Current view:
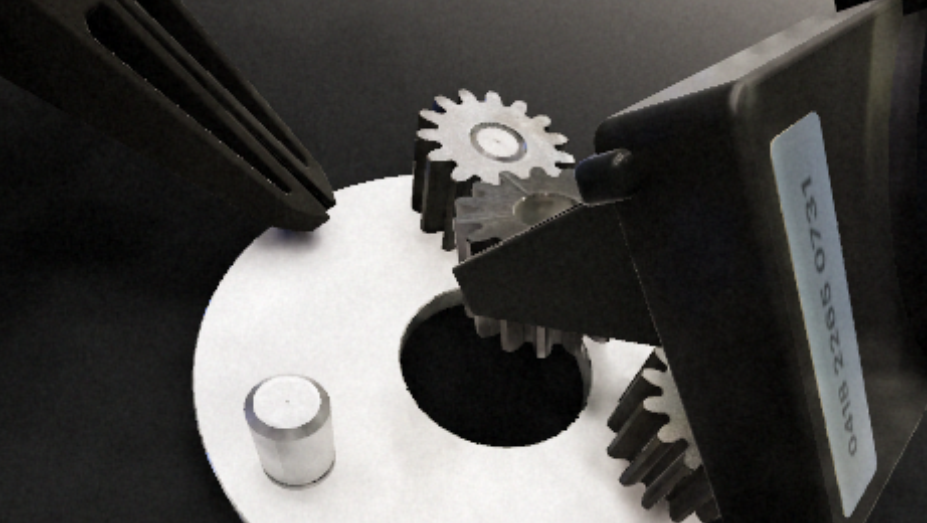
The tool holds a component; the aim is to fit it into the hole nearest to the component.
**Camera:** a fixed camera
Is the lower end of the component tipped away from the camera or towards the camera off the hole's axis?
Towards
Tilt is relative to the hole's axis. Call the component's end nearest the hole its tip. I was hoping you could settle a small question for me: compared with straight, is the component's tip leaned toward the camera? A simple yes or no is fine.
Yes
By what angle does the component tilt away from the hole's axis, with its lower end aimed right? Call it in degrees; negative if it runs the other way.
17
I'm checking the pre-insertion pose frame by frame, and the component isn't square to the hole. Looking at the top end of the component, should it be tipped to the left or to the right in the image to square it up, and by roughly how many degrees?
To the right, about 17°
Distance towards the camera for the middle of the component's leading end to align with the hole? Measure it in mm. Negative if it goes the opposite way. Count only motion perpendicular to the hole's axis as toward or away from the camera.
13.3
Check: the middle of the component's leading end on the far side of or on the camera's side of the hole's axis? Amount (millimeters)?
Far side, 13.3 mm
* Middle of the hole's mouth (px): (500, 360)
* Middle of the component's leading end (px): (548, 303)
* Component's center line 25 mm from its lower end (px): (547, 214)
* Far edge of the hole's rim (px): (525, 293)
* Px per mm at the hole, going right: 3.9
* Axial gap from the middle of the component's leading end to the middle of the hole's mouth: 12.7 mm
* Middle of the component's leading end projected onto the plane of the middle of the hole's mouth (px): (536, 332)
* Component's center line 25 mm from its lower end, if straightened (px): (575, 233)
